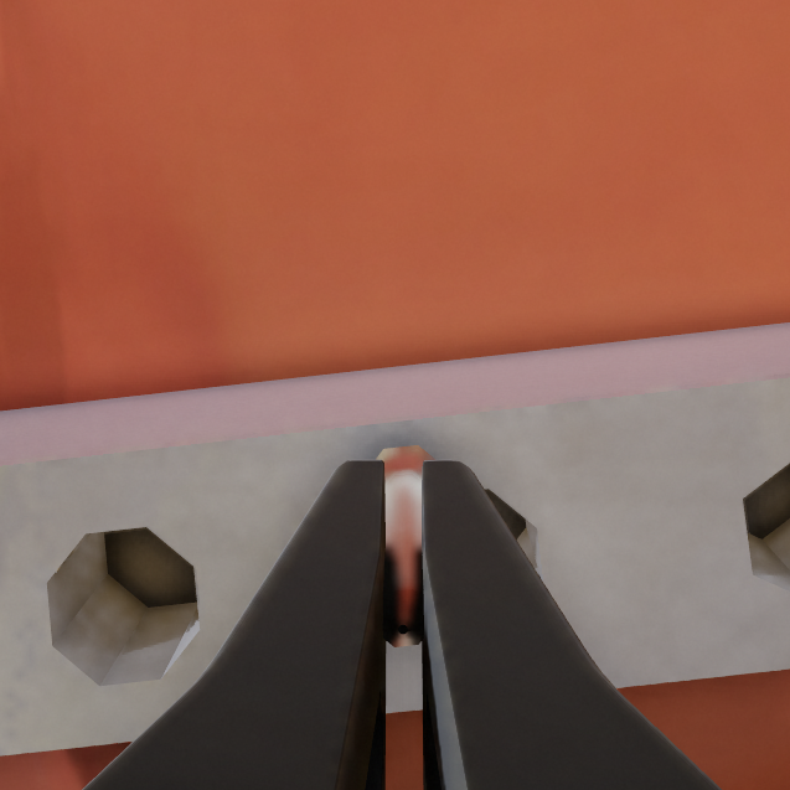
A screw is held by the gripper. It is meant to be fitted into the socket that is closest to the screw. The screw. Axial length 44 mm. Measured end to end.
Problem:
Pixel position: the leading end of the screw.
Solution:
[405, 487]
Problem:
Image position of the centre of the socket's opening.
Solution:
[466, 568]
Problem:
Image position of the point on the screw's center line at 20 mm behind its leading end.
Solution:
[404, 539]
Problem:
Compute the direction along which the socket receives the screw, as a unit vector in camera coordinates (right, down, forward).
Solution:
[0.02, 0.10, 1.00]
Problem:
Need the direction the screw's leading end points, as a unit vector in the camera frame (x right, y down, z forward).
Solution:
[0.01, 0.10, 0.99]
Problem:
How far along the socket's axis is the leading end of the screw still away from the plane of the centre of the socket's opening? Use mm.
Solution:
Hard to tell from nearly end-on: about 0 to 10 mm. A side view would help.
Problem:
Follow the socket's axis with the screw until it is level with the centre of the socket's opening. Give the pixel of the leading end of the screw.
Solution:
[405, 483]
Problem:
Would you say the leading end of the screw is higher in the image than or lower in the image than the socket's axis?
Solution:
Higher
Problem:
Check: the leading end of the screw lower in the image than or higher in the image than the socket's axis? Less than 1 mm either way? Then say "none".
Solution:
Higher
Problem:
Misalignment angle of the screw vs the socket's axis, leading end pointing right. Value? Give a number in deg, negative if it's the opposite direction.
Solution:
-0.4
